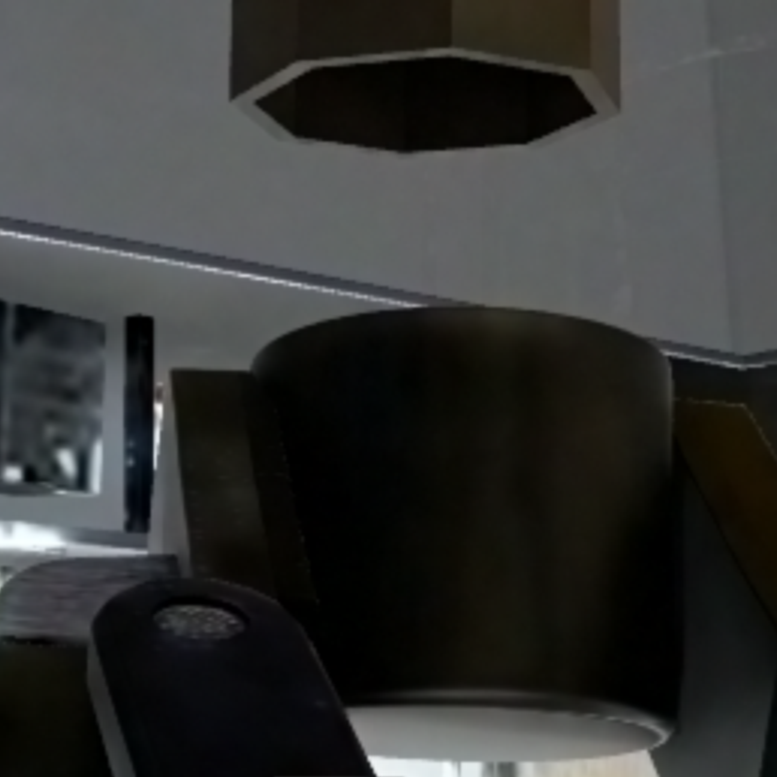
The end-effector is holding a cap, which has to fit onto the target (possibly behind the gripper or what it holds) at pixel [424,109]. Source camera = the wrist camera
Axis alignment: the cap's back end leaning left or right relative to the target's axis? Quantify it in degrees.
Left, 0.4 deg
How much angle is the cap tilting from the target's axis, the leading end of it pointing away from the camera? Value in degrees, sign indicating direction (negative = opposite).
6.9
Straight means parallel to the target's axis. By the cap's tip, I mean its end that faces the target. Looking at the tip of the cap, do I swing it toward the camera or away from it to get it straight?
Toward
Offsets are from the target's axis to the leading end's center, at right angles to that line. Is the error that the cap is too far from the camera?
Yes
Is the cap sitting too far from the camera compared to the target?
Yes
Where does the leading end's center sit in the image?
x=457, y=368
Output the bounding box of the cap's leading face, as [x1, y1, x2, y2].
[251, 302, 671, 423]
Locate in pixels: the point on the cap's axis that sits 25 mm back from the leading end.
x=455, y=715
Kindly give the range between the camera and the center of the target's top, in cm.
15.2 cm
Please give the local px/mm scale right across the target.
15.5
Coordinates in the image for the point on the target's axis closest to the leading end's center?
x=423, y=311
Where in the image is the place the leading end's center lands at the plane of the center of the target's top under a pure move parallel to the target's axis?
x=457, y=189
